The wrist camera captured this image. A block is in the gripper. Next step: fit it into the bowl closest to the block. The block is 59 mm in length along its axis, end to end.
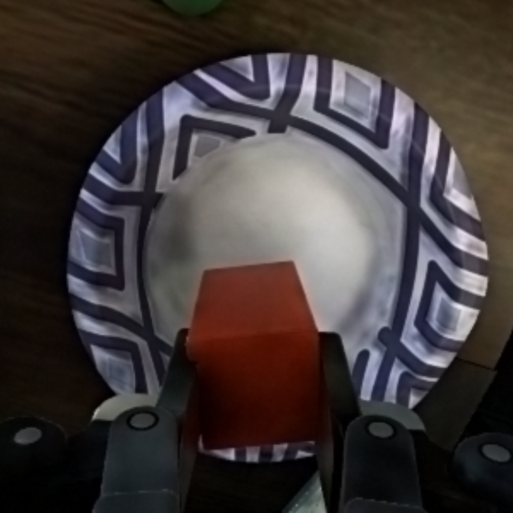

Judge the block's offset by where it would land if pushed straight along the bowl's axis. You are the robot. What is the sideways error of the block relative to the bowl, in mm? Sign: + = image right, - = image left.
-7.1 mm

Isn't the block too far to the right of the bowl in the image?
No

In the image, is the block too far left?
Yes

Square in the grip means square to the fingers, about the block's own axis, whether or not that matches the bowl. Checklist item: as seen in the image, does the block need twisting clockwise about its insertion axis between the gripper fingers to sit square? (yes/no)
Yes

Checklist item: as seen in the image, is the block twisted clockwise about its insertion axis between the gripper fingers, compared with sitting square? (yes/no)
No

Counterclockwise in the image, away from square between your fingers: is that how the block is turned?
Yes
